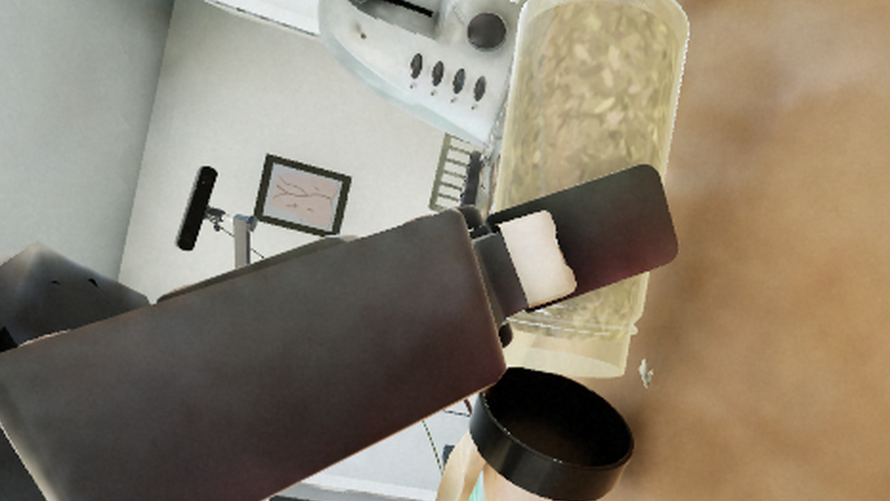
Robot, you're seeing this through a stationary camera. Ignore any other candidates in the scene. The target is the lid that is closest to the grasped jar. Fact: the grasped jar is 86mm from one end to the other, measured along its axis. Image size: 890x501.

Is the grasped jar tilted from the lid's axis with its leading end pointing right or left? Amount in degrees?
right, 14°

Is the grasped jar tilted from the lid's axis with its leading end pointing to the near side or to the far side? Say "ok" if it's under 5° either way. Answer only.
near side
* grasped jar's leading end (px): [552, 360]
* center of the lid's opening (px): [557, 411]
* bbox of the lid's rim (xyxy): [484, 368, 629, 465]
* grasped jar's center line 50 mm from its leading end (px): [581, 169]
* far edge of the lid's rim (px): [569, 379]
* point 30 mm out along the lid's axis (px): [599, 316]
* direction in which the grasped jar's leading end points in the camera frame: [-0.14, 0.99, 0.09]
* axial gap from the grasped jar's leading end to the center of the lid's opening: 13.8 mm
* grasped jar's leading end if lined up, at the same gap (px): [576, 369]
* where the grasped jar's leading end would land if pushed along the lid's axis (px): [534, 402]
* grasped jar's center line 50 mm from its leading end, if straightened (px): [628, 175]
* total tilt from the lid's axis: 21°
